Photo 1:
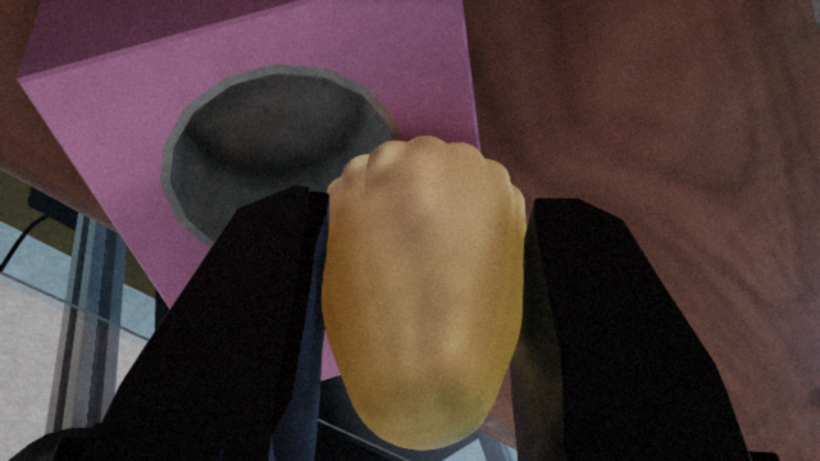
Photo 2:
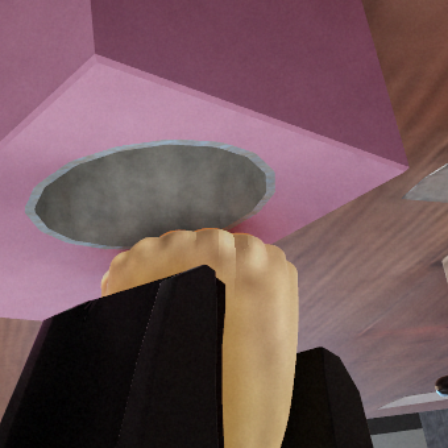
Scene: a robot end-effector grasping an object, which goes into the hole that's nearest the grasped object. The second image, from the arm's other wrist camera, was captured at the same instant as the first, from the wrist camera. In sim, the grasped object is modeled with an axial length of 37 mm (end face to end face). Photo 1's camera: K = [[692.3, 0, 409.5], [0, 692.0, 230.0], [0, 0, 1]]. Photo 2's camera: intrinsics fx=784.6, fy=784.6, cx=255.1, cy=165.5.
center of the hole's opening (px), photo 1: x=286, y=174
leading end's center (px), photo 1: x=421, y=221
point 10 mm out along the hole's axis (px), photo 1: x=294, y=218
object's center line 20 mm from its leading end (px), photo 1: x=421, y=317
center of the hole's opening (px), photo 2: x=154, y=201
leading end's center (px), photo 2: x=200, y=281
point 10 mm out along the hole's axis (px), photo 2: x=161, y=267
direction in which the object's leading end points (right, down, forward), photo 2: [-0.06, -0.75, 0.66]
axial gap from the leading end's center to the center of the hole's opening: 5.8 mm
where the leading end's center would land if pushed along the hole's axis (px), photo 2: x=196, y=248
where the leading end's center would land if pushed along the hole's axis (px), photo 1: x=412, y=197
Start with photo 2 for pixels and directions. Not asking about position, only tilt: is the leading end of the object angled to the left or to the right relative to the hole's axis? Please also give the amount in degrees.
right, 6 deg
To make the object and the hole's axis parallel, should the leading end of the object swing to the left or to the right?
left
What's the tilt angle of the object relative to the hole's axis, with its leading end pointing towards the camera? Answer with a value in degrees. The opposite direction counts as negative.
-14
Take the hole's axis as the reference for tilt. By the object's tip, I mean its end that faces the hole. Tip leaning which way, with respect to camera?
Away from the camera.
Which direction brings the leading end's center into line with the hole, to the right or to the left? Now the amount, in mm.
left, 5.4 mm
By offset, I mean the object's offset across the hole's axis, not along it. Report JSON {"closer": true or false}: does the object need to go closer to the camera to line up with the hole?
{"closer": true}
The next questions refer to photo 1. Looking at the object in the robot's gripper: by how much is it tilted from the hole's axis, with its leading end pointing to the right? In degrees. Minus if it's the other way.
14
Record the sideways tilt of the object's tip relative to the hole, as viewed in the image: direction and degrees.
Right, 14°
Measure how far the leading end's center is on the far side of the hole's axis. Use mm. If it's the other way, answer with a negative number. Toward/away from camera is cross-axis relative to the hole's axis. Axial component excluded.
11.2
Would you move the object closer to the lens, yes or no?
Yes
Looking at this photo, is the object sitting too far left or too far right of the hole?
It's sitting too far right.
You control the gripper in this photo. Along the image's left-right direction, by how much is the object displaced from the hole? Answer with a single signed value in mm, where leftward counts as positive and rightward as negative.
-17.2 mm
